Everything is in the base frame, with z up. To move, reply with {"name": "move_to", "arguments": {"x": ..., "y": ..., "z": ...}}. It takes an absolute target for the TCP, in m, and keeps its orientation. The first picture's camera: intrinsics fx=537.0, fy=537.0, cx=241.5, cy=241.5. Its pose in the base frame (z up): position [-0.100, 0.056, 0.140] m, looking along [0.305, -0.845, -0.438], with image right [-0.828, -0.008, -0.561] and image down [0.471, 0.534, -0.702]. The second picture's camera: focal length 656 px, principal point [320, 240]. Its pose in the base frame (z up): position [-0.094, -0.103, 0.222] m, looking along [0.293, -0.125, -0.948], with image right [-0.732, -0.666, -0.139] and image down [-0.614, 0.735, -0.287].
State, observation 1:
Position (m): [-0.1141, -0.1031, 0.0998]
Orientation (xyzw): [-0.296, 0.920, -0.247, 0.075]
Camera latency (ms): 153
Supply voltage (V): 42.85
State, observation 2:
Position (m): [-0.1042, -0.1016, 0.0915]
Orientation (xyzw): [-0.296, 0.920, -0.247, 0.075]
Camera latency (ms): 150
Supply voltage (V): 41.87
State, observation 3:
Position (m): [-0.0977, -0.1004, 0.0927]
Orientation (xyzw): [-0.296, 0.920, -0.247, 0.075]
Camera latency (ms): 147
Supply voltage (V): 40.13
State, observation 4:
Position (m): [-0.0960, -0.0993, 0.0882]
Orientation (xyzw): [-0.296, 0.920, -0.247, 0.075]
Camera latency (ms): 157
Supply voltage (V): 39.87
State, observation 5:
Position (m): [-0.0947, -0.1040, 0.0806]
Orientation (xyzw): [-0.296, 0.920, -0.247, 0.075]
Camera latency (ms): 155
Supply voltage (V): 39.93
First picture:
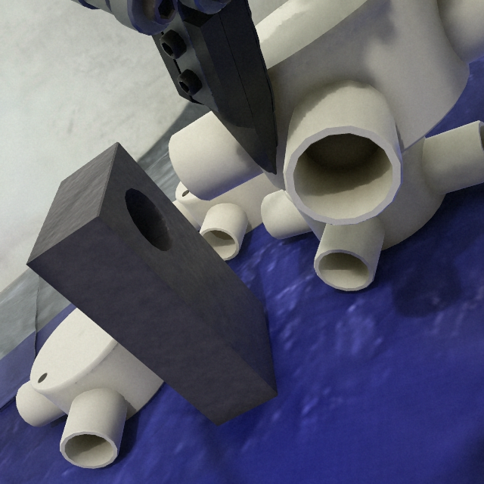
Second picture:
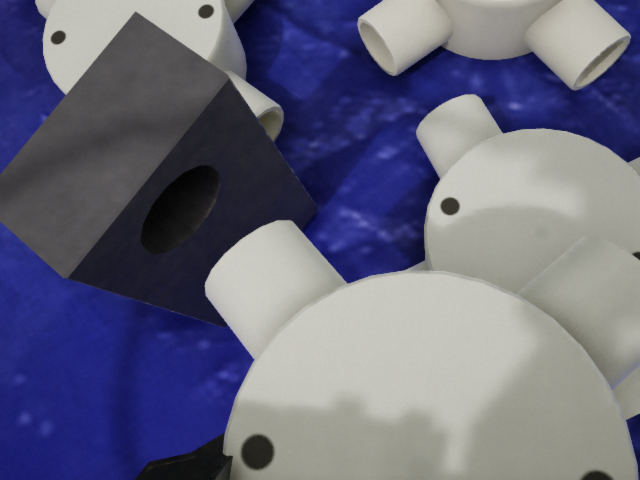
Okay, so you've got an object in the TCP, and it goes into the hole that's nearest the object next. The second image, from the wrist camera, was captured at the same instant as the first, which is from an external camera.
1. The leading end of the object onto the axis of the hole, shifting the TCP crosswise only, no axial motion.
{"name": "move_to", "arguments": {"x": -0.0947, "y": -0.1033, "z": 0.0738}}
